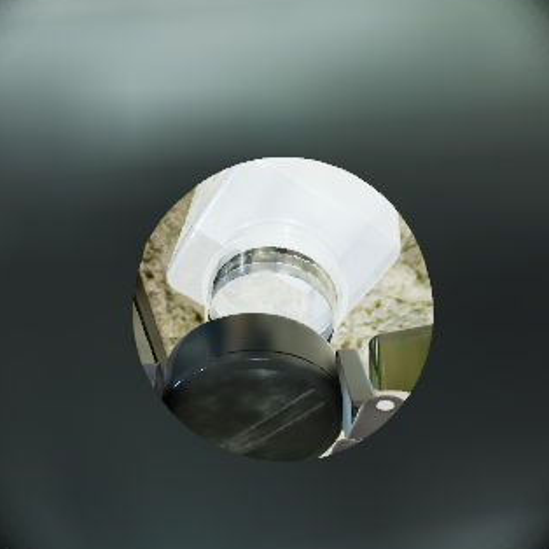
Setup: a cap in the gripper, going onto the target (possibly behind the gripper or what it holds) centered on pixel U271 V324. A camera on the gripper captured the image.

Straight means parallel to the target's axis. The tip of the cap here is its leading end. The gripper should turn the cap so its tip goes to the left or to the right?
So the tip goes to the right.
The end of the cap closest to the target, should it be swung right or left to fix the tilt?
It should be swung right.
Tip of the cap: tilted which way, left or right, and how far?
8° to the left
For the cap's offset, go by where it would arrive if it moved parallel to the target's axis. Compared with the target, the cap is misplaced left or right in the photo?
Left
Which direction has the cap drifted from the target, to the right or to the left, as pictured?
It has drifted to the left.
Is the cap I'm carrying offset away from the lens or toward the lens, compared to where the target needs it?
It's offset toward the lens.
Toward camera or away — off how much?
6 mm toward the camera.
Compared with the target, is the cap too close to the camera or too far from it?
Too close
